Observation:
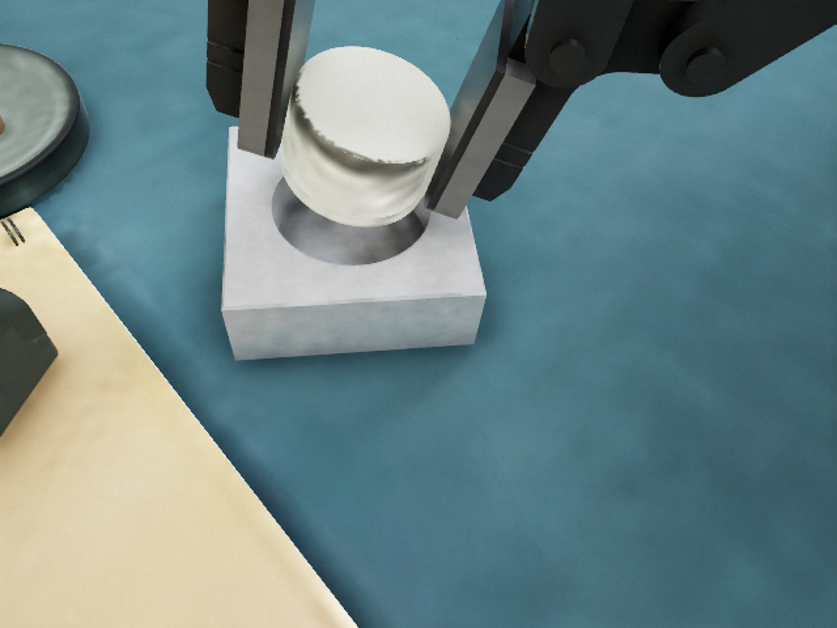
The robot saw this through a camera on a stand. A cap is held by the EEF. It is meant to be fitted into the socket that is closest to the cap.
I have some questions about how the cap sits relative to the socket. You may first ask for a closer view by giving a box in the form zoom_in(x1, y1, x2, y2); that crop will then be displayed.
zoom_in(250, 50, 520, 320)
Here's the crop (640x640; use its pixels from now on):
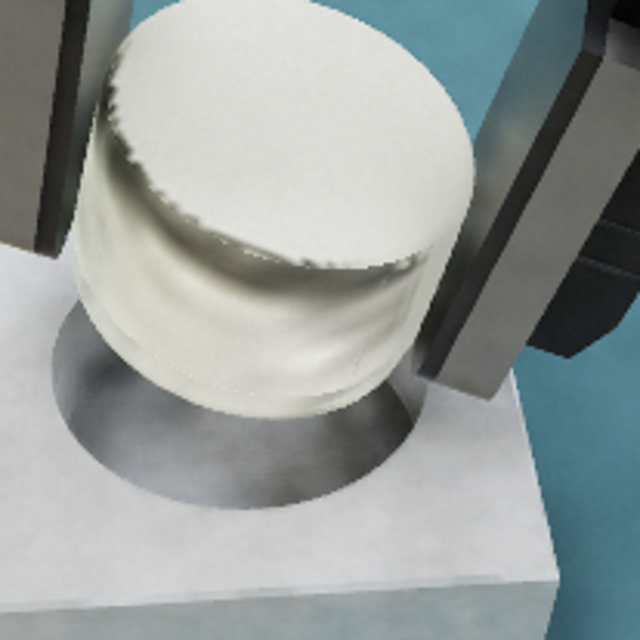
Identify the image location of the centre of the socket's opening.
(241, 363)
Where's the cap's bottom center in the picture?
(246, 281)
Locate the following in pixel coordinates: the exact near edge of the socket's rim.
(242, 509)
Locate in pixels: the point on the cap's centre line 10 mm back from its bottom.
(271, 200)
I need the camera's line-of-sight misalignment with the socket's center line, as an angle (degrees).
44
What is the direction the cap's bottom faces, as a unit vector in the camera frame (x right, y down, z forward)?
[-0.28, 0.49, 0.83]
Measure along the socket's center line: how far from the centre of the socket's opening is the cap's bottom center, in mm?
6.1 mm
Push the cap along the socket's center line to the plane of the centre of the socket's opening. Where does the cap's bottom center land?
(246, 331)
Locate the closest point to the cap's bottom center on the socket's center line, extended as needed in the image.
(241, 313)
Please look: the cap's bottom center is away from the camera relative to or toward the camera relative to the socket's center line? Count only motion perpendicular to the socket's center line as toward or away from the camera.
away
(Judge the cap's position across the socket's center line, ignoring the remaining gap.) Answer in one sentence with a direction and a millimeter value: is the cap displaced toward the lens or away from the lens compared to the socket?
It is displaced 4.0 mm away from the lens.
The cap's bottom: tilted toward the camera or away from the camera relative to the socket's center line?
away
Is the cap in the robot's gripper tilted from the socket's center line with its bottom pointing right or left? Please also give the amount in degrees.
12° left
